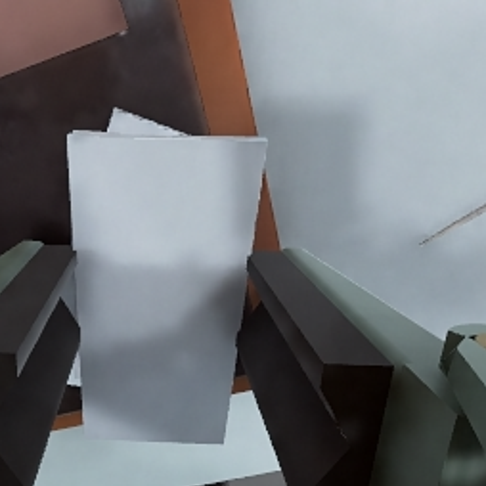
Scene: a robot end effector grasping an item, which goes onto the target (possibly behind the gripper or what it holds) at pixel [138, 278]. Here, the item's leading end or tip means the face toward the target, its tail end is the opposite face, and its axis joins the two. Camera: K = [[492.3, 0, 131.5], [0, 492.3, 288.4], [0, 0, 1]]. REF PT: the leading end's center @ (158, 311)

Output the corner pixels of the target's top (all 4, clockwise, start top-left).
(70, 131), (226, 141), (188, 388), (73, 379)
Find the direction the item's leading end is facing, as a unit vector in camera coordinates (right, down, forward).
[0.04, -0.50, 0.86]
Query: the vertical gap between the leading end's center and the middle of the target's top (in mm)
25.8
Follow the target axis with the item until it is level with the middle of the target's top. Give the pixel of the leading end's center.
(159, 256)
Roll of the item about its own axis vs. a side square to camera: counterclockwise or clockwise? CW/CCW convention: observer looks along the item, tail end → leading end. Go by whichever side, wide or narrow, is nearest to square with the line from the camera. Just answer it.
clockwise
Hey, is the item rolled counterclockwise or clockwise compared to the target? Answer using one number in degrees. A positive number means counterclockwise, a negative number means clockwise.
+2.7
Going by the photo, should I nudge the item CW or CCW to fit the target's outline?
Nudge it 2.7° CW.
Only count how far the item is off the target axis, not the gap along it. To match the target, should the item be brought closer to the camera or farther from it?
Farther
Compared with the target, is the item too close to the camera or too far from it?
Too close
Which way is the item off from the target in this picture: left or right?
right
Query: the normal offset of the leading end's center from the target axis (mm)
8.7
